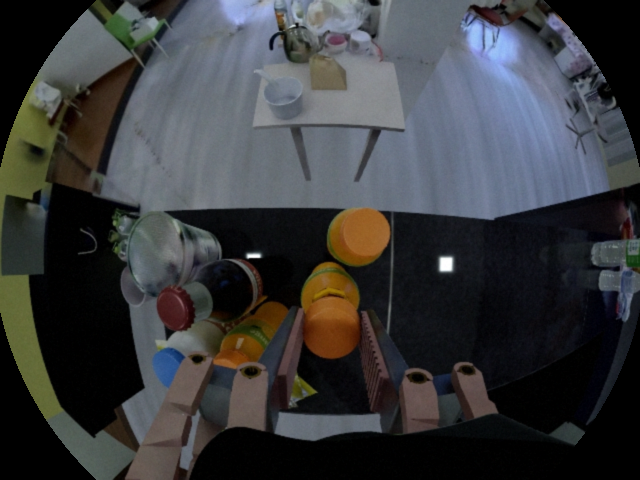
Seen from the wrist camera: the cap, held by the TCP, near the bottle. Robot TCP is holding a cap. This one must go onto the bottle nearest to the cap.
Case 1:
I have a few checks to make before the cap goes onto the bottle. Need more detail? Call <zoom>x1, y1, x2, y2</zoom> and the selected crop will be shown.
<zoom>270, 260, 380, 370</zoom>
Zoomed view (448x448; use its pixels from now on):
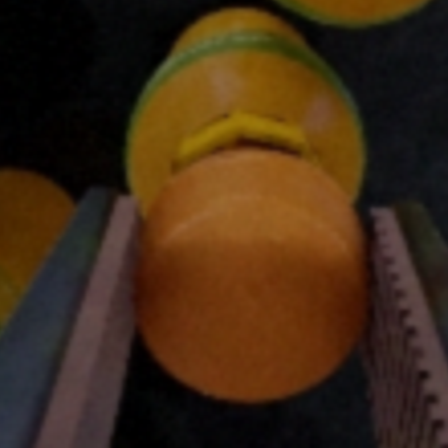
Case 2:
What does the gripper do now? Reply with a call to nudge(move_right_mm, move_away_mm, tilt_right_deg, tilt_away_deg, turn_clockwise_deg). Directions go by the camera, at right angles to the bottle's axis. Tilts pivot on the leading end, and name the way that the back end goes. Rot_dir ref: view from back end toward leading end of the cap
nudge(0.1, -4.1, 1, -5, 0)
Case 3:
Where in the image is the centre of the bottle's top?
(248, 211)
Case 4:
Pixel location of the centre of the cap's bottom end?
(250, 254)
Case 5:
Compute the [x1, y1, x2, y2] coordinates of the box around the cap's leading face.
[139, 149, 362, 350]
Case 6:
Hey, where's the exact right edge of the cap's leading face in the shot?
(363, 246)
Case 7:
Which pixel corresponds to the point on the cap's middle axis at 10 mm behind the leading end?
(251, 283)
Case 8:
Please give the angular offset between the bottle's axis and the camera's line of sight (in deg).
15.2
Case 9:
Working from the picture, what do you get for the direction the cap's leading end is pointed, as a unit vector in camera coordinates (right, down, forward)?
[0.04, -0.04, 1.00]
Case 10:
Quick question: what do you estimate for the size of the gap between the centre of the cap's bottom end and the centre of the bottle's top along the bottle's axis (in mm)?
9.0
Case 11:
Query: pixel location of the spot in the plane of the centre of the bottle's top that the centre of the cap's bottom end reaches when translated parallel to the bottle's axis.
(249, 236)
